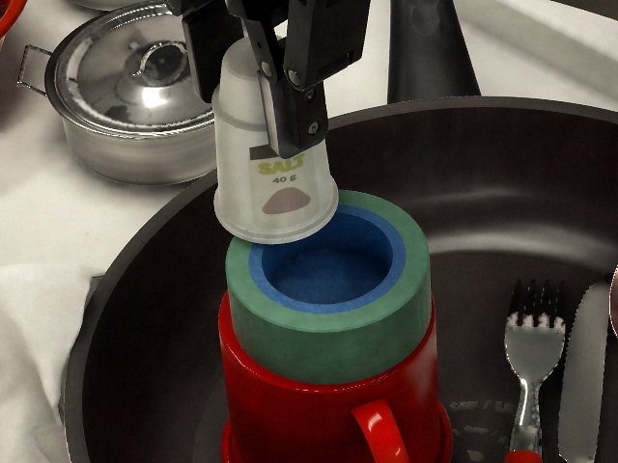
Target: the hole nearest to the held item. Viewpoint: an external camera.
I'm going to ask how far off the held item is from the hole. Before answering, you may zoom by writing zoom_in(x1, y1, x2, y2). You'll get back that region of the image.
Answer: zoom_in(110, 50, 470, 410)
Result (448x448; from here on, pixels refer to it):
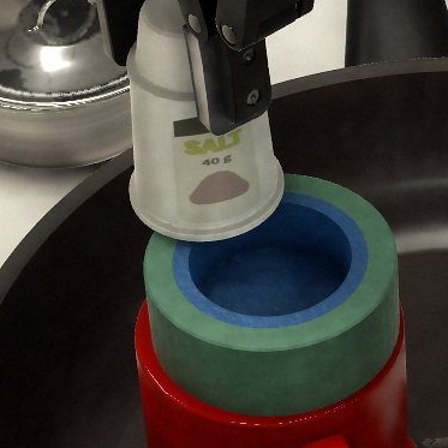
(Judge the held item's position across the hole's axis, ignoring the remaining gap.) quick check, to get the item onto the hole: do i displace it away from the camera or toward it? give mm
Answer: toward the camera, 30.8 mm
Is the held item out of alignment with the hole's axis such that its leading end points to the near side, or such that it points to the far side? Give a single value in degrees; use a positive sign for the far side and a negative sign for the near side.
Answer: 0
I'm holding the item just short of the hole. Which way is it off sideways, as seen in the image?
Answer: Left.
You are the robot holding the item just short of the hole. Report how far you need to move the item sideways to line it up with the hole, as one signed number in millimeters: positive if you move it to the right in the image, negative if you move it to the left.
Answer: +16.8 mm
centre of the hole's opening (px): (270, 258)
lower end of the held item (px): (206, 189)
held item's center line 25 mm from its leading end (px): (200, 126)
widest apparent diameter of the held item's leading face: 155 px
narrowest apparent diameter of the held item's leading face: 103 px
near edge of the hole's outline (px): (275, 316)
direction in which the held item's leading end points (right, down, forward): [0.07, 0.73, 0.68]
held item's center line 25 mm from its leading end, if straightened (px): (200, 126)
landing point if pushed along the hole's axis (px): (207, 192)
